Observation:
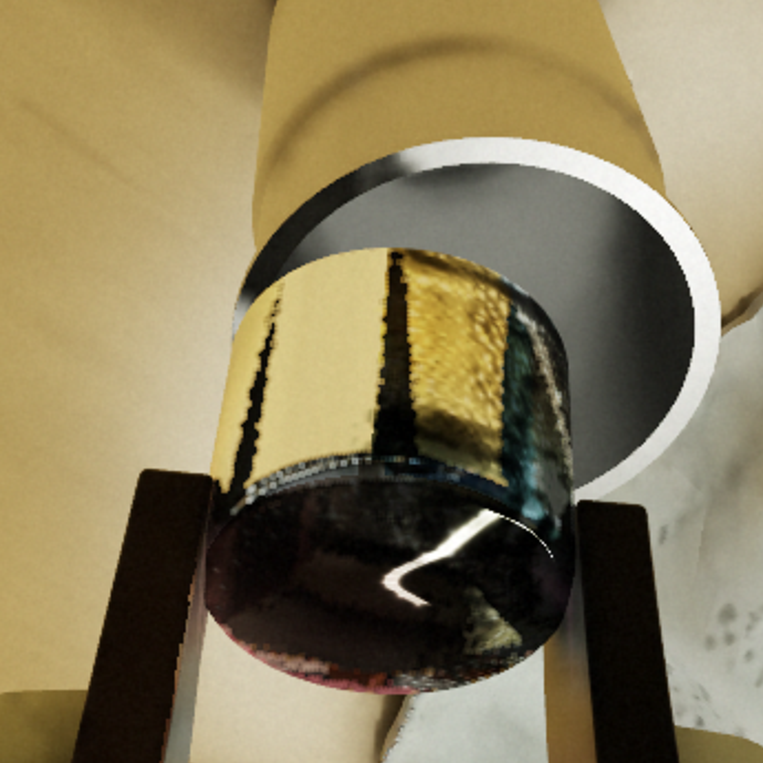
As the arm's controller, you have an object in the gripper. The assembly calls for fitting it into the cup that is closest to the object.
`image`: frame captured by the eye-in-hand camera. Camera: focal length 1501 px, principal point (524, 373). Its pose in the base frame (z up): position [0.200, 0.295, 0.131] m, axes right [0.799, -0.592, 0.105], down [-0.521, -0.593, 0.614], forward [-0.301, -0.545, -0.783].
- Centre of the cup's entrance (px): (479, 351)
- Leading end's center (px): (401, 371)
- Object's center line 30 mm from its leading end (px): (387, 592)
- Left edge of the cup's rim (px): (259, 373)
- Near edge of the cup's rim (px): (463, 160)
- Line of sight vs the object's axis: 46 degrees
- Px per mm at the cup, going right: 8.5
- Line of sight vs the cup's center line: 37 degrees
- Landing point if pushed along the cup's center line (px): (397, 325)
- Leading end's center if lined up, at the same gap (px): (485, 398)
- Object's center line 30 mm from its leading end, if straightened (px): (413, 563)

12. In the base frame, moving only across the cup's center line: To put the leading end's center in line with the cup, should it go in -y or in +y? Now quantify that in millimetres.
-y, 9 mm

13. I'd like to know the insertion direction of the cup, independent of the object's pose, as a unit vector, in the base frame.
[0.00, 0.00, -1.00]

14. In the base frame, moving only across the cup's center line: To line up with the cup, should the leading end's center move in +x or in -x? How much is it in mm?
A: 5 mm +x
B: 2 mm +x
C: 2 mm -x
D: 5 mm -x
A

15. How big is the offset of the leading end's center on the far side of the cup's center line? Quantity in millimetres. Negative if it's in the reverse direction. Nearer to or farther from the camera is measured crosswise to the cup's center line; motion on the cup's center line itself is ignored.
-5

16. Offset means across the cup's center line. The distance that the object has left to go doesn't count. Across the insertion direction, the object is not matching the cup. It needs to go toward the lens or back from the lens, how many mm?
Back from the lens, 5 mm.

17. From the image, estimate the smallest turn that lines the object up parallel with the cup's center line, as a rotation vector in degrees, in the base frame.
[-3, 9, 0]

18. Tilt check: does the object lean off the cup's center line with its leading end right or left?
Right

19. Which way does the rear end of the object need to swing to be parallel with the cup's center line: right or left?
Right

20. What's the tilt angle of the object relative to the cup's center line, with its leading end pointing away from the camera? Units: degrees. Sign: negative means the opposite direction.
-8

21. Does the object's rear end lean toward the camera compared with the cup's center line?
No

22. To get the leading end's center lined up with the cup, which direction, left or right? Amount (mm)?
Right, 9 mm
